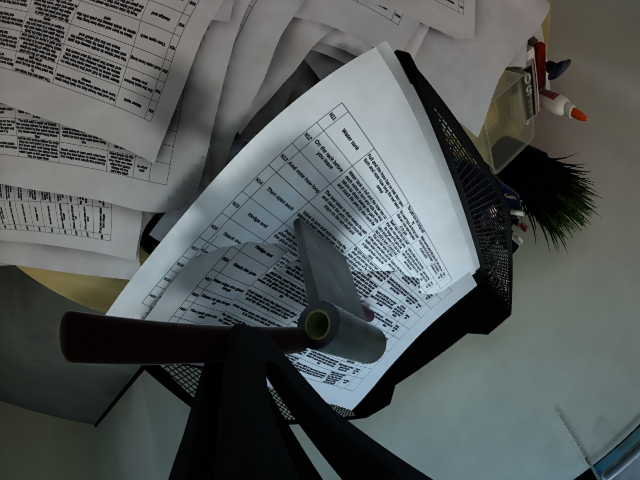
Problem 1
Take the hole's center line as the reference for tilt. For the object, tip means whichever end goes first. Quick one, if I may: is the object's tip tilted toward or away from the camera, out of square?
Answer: Away

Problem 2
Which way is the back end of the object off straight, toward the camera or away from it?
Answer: Toward the camera, by 10.1°.

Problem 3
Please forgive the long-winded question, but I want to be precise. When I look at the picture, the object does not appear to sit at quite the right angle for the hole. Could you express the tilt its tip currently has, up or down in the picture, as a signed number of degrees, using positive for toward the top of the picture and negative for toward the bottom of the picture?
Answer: +11.2°

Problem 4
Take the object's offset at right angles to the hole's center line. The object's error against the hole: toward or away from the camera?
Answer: Away

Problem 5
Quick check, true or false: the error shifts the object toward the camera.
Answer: False

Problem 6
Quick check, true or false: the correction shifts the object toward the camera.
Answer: True

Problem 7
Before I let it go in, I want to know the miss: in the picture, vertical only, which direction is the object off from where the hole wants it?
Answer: Down

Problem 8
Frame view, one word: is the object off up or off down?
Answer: down

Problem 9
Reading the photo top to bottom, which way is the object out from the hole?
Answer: Toward the bottom
